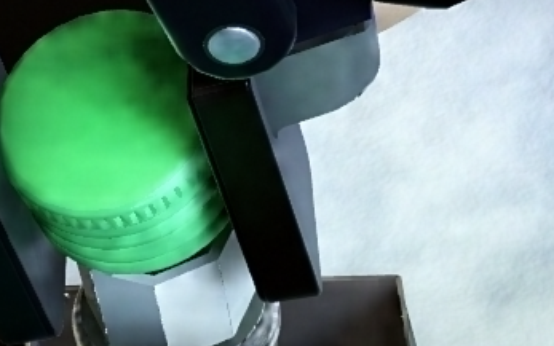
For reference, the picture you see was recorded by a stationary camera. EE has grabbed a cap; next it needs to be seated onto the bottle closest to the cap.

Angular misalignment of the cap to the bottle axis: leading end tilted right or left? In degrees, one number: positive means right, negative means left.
9

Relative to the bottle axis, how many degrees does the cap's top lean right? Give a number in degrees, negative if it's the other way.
-9

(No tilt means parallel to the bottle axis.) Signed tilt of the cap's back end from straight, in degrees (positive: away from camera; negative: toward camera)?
-15°

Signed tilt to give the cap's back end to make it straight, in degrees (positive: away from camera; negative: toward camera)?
+15°

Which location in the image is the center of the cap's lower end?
(142, 174)

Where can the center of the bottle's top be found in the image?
(154, 218)

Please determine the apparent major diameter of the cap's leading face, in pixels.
224 px

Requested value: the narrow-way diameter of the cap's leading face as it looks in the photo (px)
194 px

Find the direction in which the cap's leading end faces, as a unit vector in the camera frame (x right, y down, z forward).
[0.27, 0.50, 0.82]

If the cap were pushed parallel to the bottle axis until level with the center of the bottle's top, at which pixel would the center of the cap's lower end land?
(152, 218)

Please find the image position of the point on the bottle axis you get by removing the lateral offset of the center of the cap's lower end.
(143, 174)
